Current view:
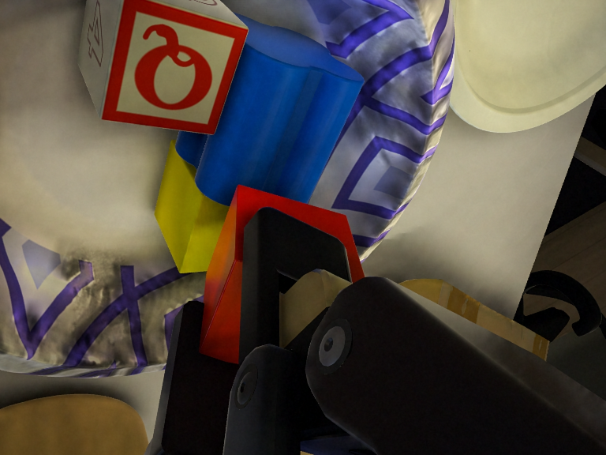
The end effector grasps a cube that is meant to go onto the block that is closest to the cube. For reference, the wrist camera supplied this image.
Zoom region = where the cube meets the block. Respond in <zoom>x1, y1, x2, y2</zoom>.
<zoom>130, 90, 390, 350</zoom>
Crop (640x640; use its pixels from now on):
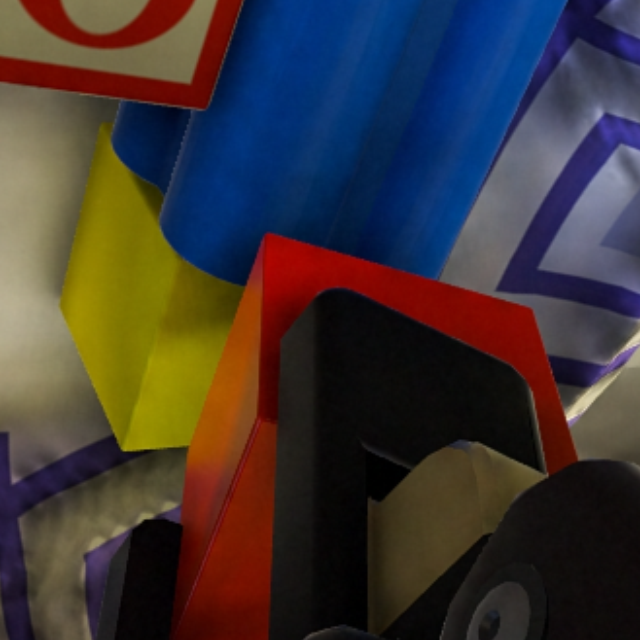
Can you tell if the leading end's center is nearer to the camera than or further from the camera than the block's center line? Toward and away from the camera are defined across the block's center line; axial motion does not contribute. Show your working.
Leading end at [356, 380], block at [262, 356]
Gap along the axis ≈ 17.4 mm
Pushed straight on, it lands at [291, 282]
Its miss has a component of 47.6 px nearer to the camera
Scale that way ≈ 5.89 px/mm
Offset = 47.6 / 5.89 = 8.1 mm
Answer: nearer
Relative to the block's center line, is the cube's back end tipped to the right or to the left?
left
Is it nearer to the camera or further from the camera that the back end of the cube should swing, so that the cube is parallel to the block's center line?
further
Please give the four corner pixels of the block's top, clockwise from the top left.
[176, 255], [403, 259], [330, 436], [120, 455]
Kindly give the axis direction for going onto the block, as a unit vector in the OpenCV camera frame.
[-0.47, -0.62, 0.63]
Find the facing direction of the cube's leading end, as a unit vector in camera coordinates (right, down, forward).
[-0.09, -0.57, 0.82]
